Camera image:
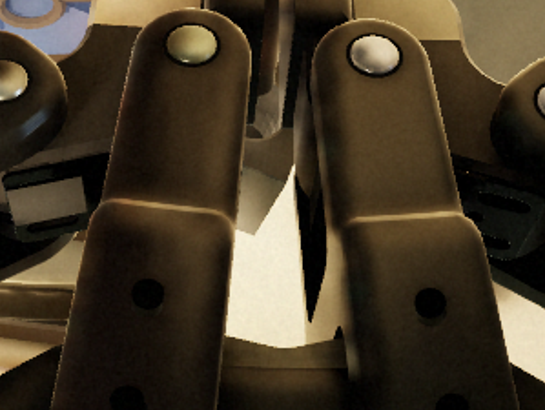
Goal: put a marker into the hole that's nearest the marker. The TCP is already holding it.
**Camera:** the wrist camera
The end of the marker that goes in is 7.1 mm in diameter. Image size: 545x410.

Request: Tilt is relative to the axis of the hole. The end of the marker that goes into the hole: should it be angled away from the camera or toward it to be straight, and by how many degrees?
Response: Away from the camera, 11°
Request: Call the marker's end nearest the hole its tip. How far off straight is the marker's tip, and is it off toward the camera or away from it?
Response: 11°, toward the camera
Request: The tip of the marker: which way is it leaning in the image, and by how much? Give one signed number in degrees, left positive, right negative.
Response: -10°
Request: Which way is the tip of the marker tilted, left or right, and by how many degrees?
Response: Right, 10 degrees
